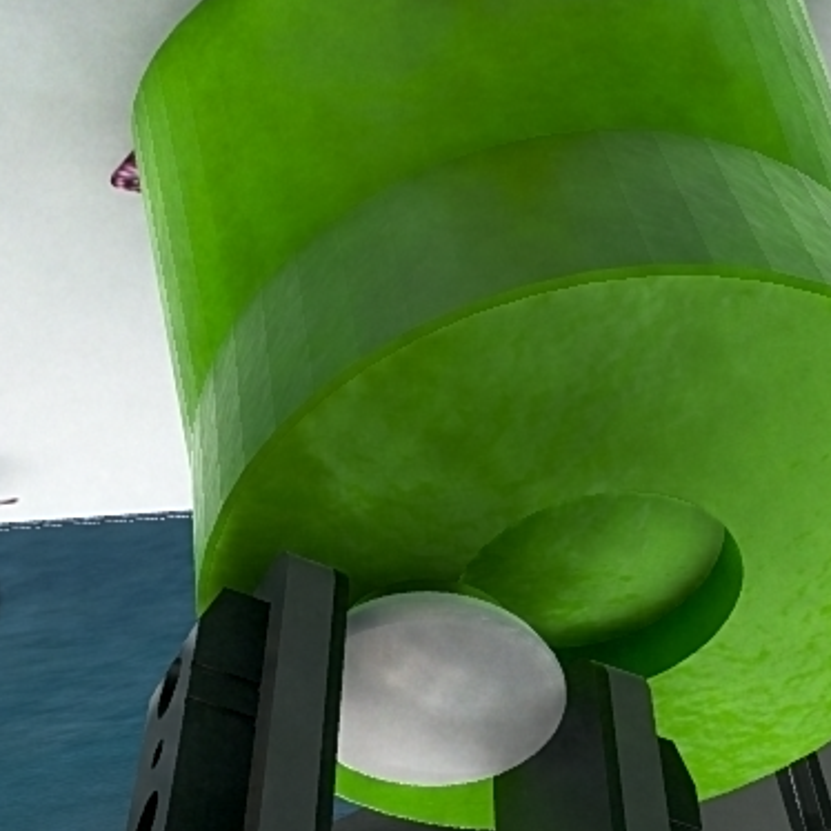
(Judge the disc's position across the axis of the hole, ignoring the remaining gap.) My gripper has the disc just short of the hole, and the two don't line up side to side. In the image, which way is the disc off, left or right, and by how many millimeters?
Left, 18.6 mm
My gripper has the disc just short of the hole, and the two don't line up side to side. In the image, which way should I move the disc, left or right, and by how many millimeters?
Right, 18.6 mm
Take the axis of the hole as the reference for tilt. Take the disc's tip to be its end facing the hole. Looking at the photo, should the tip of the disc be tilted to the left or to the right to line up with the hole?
To the left.
